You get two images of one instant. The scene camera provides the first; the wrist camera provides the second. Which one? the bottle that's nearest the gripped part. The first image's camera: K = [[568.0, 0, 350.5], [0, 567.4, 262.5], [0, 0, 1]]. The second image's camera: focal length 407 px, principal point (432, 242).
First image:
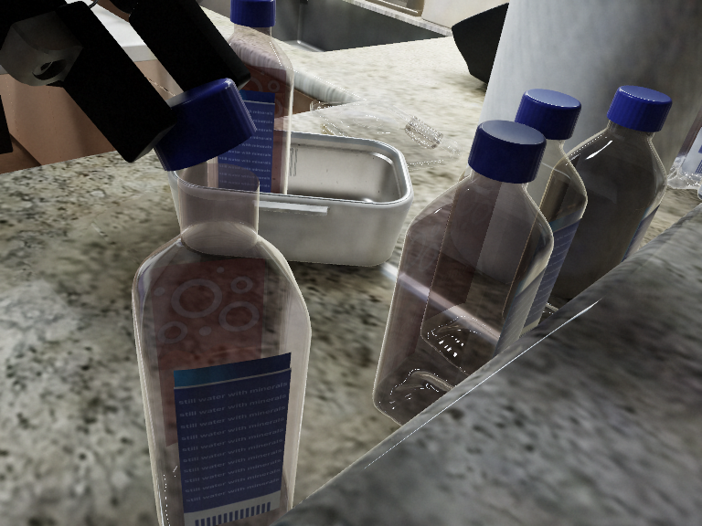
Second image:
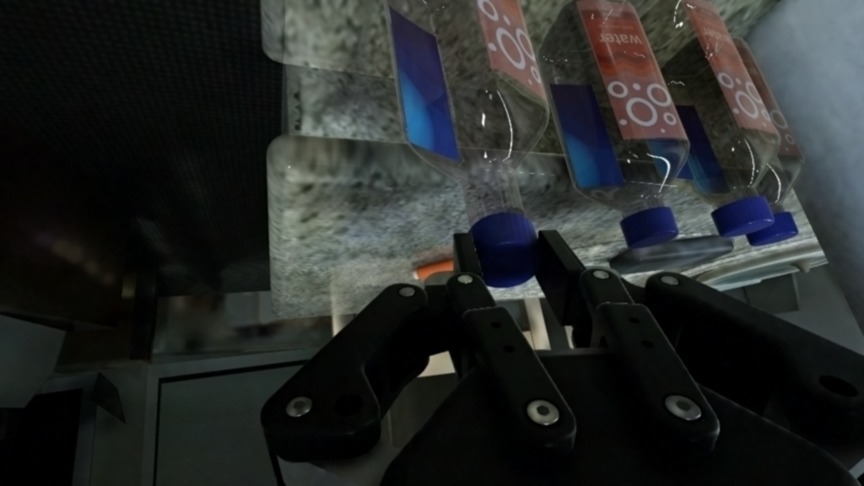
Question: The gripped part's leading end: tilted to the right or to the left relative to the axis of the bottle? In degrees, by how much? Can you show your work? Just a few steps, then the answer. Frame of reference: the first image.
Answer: Leading end at (210, 148)
10 mm back along its center line: (195, 117)
If it were straight, that would be at (209, 117)
The difference has a component of 14.6 px to the left
At about 3.44 px/mm, that's 14.6 / 3.44 = 4.2 mm
Its tail end leans asin(4.2 / 10) = 25° that way, so its leading end points to the right
Answer: 25° right

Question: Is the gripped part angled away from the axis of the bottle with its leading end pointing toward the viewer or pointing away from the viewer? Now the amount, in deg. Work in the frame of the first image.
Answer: 13° toward

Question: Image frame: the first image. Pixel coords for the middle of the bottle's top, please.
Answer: (218, 180)

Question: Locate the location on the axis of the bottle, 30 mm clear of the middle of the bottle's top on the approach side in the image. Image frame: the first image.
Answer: (217, 88)

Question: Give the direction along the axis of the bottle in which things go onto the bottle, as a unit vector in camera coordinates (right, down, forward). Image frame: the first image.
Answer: [-0.12, 0.82, 0.57]

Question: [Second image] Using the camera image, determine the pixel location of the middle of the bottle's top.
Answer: (496, 219)

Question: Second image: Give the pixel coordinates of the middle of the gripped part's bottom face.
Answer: (500, 239)

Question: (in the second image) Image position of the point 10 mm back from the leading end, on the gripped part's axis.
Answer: (504, 255)

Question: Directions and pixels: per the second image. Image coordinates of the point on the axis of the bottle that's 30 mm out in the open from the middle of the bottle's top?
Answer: (509, 282)

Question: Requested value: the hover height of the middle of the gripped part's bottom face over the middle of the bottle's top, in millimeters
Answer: 10.6

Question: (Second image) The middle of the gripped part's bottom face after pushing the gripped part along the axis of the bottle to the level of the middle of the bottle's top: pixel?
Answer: (495, 217)

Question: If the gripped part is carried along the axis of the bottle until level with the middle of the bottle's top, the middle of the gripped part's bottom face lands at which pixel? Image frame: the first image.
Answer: (211, 179)

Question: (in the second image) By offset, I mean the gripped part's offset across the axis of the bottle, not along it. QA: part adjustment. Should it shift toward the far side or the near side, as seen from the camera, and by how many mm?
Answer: Far side, 2.7 mm

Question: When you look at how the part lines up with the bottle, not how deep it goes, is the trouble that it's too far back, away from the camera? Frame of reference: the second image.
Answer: No
